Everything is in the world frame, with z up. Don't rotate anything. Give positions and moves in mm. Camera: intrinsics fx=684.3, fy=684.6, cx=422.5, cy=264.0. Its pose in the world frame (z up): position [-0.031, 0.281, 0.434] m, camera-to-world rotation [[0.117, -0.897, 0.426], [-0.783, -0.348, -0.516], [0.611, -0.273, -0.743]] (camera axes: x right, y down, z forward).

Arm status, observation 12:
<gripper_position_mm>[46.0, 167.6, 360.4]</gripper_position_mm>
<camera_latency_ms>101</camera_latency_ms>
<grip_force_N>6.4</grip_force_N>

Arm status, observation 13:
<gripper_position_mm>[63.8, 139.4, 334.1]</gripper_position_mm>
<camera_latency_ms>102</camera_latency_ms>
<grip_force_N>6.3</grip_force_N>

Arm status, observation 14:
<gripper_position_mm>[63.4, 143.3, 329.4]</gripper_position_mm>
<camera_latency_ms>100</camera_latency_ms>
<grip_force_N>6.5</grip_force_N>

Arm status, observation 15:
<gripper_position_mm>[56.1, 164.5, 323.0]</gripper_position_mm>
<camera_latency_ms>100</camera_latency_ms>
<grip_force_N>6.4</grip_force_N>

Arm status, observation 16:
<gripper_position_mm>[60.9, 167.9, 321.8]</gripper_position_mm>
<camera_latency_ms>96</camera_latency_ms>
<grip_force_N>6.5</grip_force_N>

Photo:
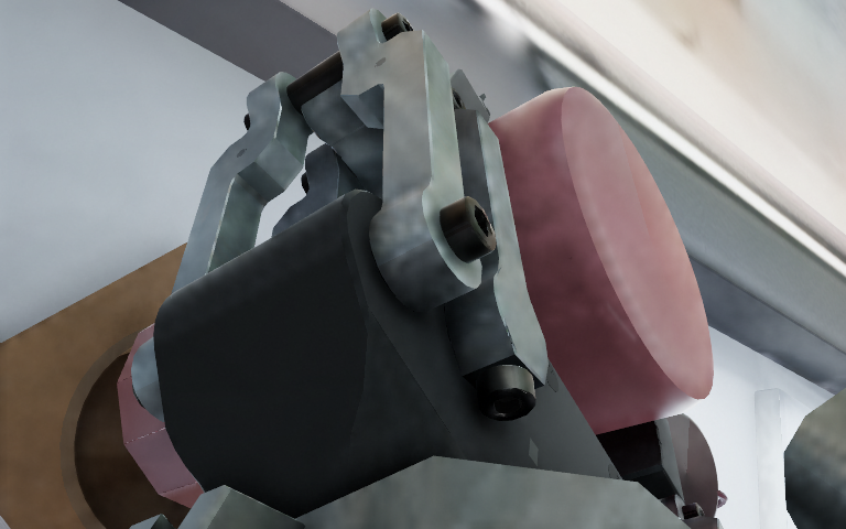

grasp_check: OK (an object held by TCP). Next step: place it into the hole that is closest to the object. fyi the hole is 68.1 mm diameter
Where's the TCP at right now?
[60.9, 167.9, 321.8]

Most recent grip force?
6.5 N

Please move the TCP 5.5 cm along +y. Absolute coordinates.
[60.9, 222.9, 321.8]

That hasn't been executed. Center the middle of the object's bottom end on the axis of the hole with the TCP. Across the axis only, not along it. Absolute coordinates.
[53.3, 165.2, 321.8]
